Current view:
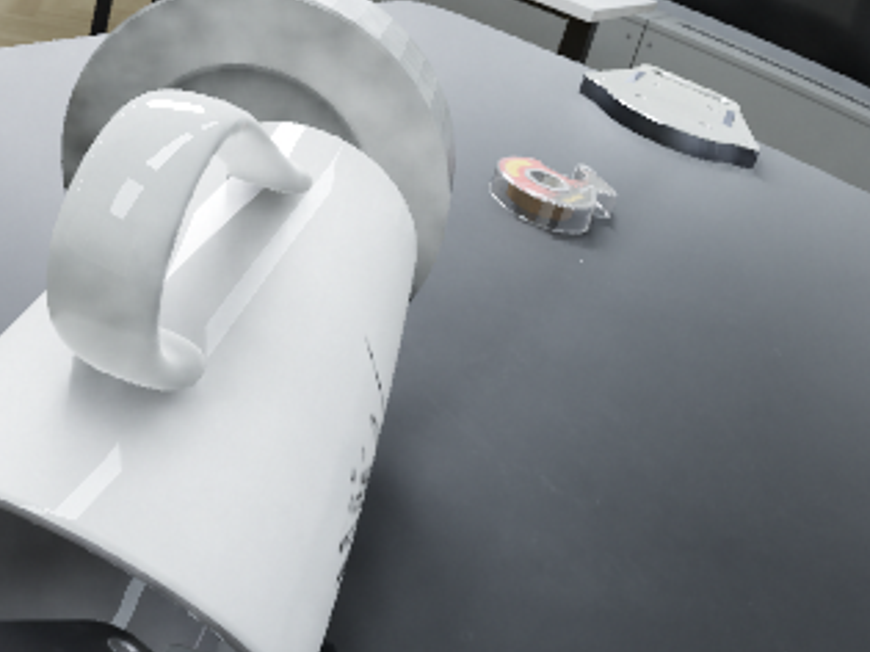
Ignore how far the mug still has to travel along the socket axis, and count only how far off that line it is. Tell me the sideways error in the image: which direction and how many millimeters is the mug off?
Right, 20.0 mm

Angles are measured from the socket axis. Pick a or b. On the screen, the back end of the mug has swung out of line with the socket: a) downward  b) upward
a

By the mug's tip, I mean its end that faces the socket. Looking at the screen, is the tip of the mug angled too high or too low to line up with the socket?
Too high

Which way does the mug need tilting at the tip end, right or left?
Left

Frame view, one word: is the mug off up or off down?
down

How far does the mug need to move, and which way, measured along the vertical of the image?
2.5 mm toward the top

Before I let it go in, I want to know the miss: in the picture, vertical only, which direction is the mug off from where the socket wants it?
Down
